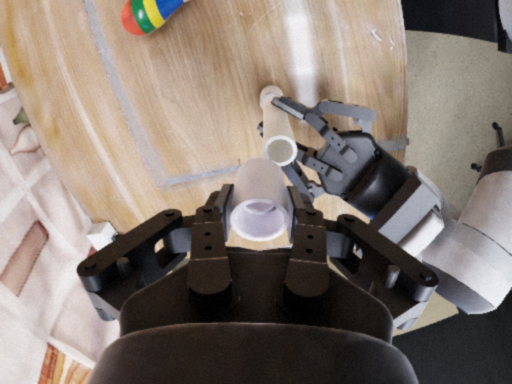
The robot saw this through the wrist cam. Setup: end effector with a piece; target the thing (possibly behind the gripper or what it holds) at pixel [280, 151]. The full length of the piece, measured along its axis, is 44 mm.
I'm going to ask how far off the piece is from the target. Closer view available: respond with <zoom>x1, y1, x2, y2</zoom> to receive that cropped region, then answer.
<zoom>180, 110, 320, 250</zoom>
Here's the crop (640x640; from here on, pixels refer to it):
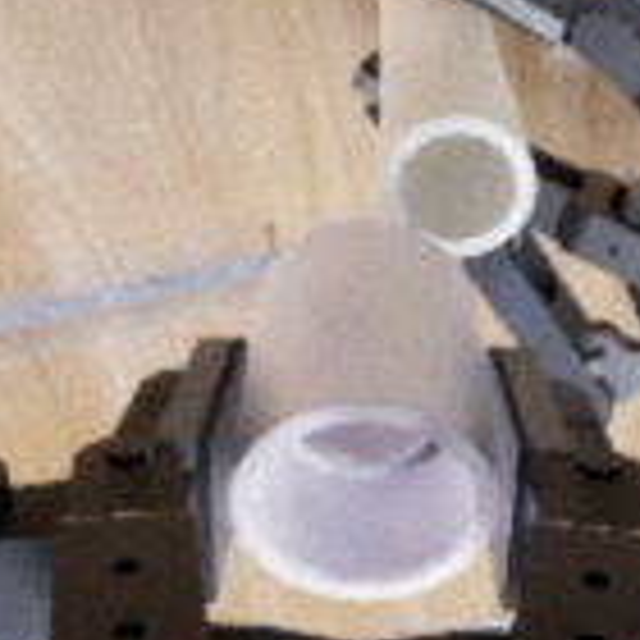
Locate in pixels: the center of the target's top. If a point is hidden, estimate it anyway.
[457, 189]
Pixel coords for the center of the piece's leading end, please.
[365, 314]
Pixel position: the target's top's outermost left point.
[378, 193]
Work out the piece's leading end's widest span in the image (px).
217
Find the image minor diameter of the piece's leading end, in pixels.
180
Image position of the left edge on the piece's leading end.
[257, 319]
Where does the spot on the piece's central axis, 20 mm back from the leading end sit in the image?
[364, 393]
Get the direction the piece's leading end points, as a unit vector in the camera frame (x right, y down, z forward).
[0.02, -0.60, 0.80]
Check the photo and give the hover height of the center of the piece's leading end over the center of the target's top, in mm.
25
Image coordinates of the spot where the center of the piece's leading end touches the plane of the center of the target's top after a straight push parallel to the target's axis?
[367, 235]
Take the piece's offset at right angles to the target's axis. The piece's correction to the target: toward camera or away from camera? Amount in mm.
Toward camera, 8 mm.
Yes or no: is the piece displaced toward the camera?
No
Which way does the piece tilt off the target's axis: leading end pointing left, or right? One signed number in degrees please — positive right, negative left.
0
